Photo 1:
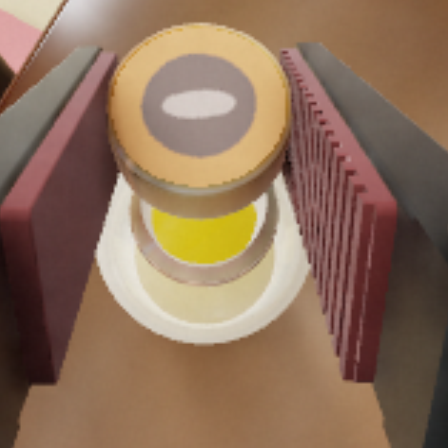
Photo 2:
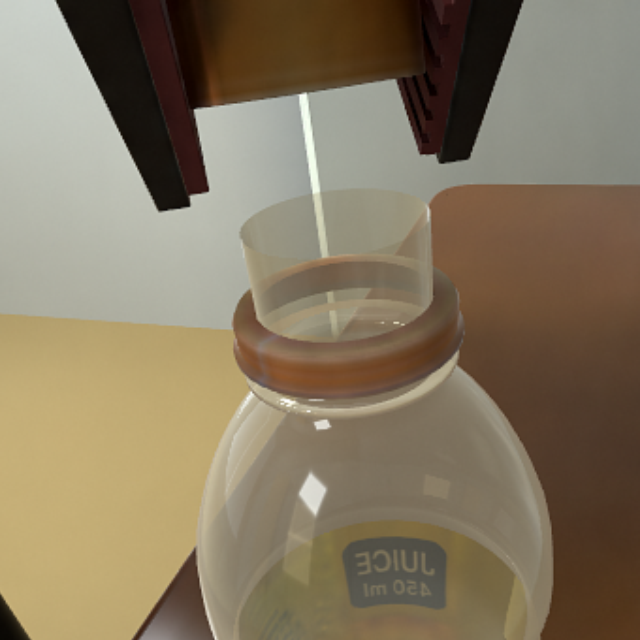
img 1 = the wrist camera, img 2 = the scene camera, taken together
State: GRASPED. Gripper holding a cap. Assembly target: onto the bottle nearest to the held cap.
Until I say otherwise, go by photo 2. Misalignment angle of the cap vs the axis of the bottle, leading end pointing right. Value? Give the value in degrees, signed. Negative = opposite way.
1
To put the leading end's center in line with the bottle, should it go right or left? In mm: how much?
Right, 1.9 mm
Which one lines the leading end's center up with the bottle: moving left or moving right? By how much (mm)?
Right, 1.9 mm
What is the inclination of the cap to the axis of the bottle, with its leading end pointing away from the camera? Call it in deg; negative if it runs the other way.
-9
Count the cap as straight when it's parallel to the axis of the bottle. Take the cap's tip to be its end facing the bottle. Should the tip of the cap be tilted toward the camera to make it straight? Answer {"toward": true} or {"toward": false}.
{"toward": false}
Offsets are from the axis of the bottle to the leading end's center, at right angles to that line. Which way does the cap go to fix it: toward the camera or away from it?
Toward the camera, 9.9 mm.
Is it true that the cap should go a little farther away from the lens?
No
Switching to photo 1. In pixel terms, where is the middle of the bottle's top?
(203, 209)
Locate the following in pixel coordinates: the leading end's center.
(200, 137)
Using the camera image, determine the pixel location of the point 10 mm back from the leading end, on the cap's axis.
(199, 113)
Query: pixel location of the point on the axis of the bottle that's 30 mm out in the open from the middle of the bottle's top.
(203, 185)
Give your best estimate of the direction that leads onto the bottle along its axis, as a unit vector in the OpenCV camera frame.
[0.02, 0.12, 0.99]
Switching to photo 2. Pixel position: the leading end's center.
(305, 91)
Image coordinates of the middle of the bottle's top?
(344, 297)
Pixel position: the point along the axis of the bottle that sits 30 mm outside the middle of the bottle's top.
(316, 64)
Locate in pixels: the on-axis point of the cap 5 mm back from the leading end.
(298, 48)
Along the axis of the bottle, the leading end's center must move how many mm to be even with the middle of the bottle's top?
25.6 mm
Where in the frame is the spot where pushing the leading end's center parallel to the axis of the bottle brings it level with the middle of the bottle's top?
(328, 271)
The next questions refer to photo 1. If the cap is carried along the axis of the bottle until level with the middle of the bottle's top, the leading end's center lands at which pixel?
(200, 165)
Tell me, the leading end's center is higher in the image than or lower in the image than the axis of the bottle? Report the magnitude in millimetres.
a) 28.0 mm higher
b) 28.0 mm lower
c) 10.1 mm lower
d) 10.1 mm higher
d
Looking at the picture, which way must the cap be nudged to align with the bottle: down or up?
Down
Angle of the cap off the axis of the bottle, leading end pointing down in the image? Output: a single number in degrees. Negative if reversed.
9
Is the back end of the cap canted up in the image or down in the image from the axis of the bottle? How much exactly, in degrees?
Up, 9°
